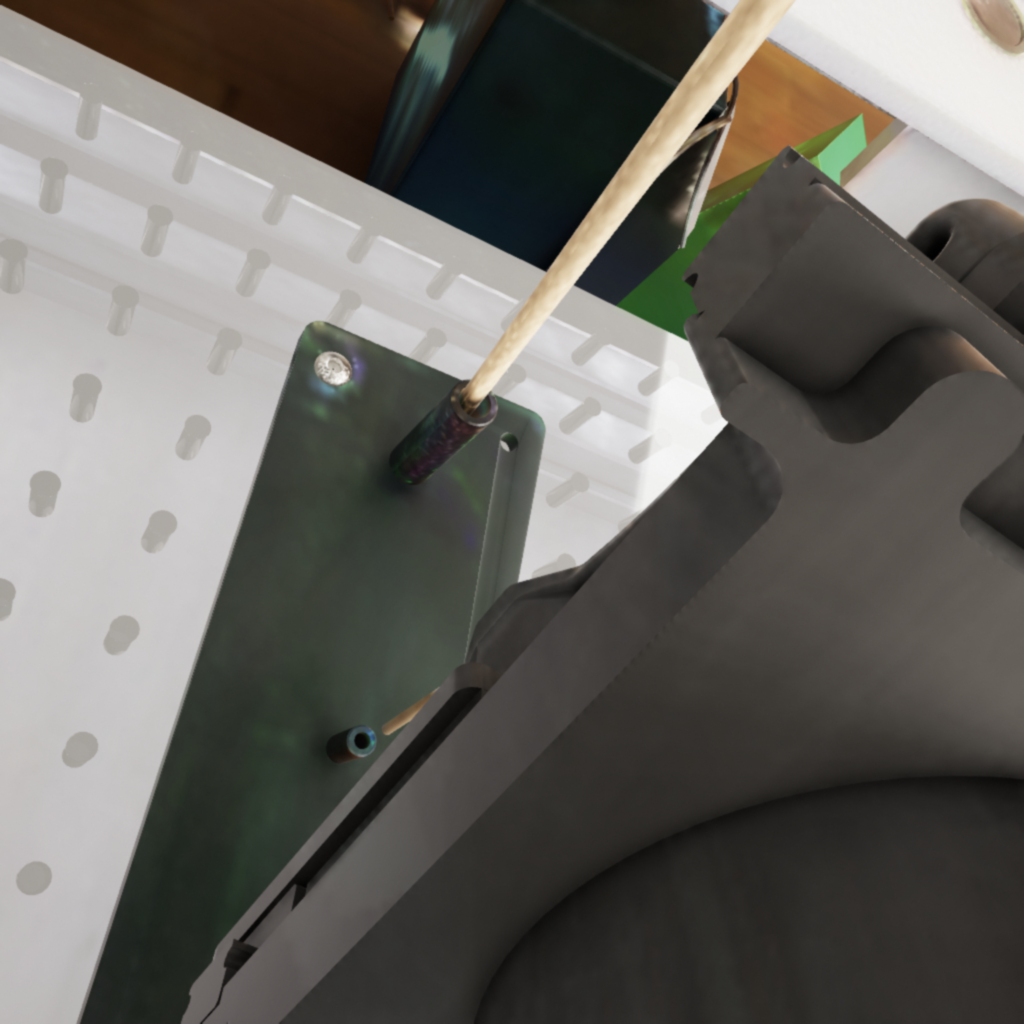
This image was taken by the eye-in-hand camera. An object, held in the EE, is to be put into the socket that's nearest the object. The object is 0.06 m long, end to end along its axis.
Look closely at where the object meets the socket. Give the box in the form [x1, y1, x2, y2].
[330, 670, 450, 790]
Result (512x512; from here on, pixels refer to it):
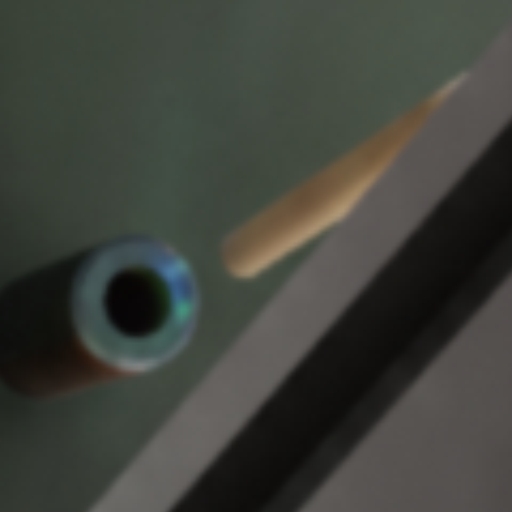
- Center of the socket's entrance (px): (137, 301)
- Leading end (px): (239, 255)
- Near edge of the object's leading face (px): (219, 262)
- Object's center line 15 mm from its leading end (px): (384, 158)
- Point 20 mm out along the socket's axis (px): (285, 248)
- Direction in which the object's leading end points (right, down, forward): [-0.53, 0.45, 0.71]
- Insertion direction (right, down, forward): [-0.45, 0.31, 0.84]
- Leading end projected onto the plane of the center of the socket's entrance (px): (221, 262)
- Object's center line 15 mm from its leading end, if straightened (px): (354, 213)
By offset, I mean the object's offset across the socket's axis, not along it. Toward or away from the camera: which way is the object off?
Away from the camera
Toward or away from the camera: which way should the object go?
Toward the camera
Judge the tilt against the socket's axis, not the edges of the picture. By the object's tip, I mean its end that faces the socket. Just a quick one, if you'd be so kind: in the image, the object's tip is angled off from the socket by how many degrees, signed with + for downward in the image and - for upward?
+7°
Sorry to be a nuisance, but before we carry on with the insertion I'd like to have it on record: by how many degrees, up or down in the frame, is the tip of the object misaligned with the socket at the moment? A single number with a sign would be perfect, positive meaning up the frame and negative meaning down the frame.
-7°
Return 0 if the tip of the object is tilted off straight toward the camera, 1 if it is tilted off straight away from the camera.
0
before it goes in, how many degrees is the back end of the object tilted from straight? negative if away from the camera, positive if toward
-9°
